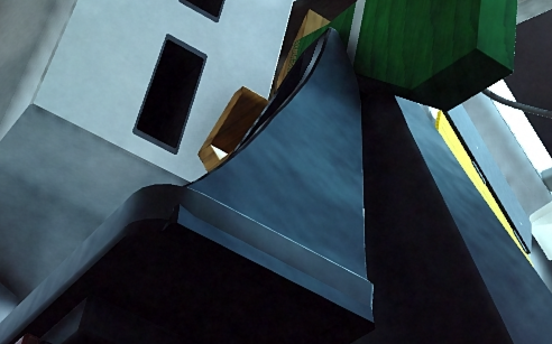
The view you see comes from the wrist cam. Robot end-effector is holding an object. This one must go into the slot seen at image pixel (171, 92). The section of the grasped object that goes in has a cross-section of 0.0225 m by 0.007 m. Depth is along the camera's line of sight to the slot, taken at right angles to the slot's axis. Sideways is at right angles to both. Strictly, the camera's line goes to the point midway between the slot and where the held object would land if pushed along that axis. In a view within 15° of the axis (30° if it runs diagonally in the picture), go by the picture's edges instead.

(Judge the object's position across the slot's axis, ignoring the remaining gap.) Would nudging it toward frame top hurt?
No
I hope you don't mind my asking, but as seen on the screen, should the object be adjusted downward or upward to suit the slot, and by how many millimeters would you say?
Upward, 16.9 mm
